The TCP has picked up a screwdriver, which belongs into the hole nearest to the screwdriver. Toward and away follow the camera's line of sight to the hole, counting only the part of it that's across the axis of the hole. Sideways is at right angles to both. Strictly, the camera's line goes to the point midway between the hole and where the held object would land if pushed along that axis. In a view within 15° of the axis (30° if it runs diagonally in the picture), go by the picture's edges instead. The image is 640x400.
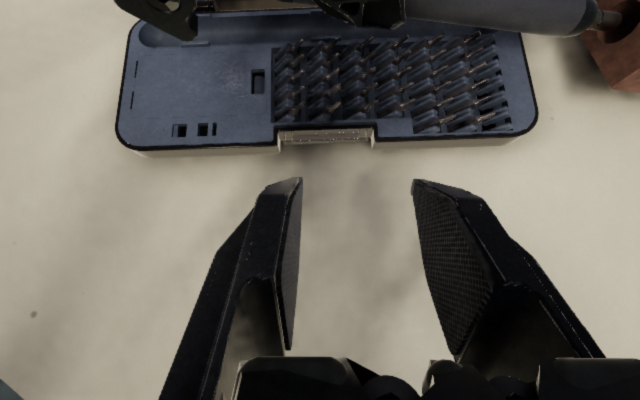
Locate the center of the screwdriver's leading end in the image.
x=613, y=22

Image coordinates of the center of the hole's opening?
x=618, y=22

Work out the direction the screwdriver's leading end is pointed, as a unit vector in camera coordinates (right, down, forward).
[0.98, 0.02, 0.17]

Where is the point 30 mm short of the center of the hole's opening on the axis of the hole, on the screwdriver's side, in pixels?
x=566, y=12

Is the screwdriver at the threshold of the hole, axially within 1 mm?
no

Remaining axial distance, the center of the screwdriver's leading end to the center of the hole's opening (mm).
4.8 mm

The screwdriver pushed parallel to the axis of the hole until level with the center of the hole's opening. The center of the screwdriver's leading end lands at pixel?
x=621, y=24

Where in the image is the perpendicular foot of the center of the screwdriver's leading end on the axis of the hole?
x=610, y=20

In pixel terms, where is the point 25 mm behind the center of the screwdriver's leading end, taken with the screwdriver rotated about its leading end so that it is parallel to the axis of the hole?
x=569, y=14

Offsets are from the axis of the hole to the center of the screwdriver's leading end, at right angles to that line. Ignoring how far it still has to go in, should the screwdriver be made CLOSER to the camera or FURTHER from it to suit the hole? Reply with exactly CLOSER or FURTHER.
FURTHER

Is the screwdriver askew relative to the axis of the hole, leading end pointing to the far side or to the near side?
near side

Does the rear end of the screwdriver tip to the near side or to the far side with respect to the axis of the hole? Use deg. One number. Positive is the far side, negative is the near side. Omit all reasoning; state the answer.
+2

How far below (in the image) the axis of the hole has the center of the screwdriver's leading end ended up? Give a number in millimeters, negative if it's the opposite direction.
+0.5

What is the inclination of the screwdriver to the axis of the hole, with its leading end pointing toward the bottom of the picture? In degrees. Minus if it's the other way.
-2

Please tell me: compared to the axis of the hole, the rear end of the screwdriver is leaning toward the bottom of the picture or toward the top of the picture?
down
